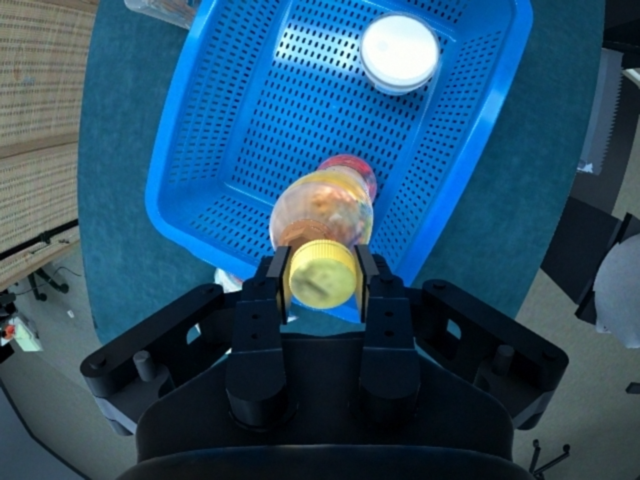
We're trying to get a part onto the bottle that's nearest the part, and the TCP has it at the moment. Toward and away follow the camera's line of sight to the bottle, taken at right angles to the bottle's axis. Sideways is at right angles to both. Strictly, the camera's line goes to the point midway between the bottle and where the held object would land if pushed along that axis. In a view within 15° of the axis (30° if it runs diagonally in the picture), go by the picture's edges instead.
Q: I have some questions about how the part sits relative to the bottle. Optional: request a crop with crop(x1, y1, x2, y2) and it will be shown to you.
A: crop(270, 200, 420, 350)
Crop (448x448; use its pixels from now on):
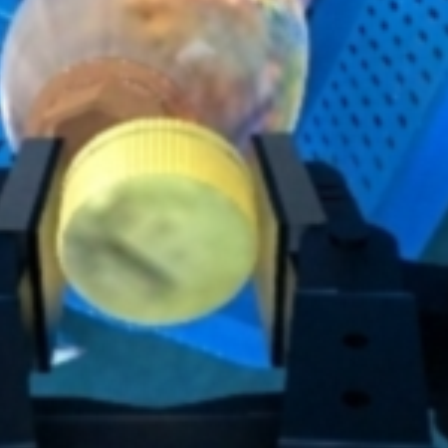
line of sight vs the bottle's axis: 26°
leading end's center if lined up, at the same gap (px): [90, 185]
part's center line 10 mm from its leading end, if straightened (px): [148, 228]
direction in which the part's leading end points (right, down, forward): [-0.01, -0.50, 0.86]
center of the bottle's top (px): [97, 172]
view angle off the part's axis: 35°
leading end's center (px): [158, 200]
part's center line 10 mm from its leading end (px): [159, 239]
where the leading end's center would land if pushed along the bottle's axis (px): [163, 186]
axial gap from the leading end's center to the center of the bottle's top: 6 mm

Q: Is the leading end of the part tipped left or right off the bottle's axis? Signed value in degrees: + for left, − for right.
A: +12

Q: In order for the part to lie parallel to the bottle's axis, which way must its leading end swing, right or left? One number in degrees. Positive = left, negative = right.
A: -12
